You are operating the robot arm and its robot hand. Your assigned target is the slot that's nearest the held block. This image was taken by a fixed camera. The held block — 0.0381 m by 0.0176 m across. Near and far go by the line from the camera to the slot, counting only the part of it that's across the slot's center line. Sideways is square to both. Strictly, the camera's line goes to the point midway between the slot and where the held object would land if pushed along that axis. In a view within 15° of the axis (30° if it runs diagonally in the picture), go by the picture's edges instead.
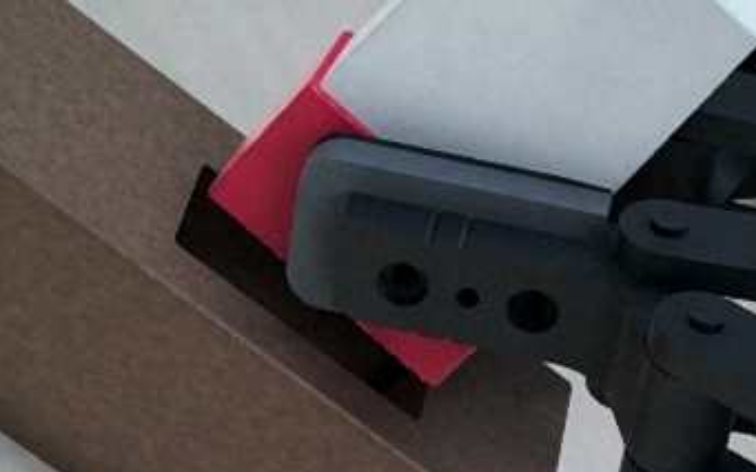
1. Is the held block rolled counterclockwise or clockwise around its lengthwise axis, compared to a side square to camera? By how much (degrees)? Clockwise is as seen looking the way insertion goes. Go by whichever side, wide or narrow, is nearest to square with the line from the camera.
counterclockwise, 7.0°
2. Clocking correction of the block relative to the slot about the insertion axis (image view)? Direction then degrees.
CCW 8.2 deg
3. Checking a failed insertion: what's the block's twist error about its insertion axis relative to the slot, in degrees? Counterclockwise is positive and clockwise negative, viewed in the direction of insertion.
-8.2°
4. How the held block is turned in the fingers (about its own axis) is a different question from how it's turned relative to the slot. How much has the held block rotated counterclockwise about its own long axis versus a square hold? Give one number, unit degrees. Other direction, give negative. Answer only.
-8.0
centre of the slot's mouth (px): (310,292)
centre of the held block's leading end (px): (339,261)
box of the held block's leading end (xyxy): [205, 134, 467, 390]
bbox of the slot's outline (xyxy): [173, 161, 439, 423]
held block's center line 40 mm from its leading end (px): (535,62)
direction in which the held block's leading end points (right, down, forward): [-0.62, 0.58, 0.53]
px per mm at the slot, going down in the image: 7.7
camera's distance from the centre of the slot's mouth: 41.0 cm
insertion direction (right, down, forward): [-0.63, 0.57, 0.52]
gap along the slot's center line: 6.3 mm
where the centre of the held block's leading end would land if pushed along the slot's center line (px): (310,290)
